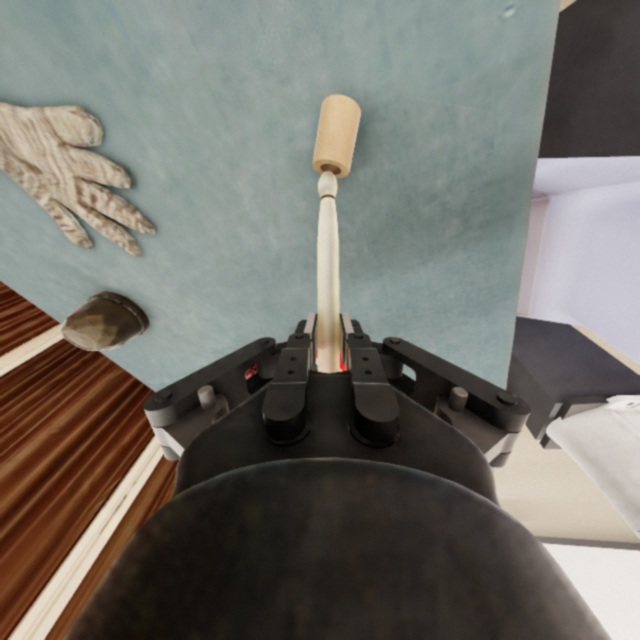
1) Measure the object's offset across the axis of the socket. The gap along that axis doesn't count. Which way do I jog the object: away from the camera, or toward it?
toward
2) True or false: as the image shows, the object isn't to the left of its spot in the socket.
False
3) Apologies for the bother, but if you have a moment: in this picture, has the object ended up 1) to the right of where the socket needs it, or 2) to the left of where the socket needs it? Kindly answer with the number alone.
2
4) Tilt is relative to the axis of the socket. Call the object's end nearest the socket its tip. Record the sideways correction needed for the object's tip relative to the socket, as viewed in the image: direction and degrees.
Right, 10°
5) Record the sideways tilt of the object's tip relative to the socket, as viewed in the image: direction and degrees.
Left, 10°
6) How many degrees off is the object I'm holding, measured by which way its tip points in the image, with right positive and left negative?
-10°
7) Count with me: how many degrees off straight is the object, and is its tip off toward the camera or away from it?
19 degrees, away from the camera.
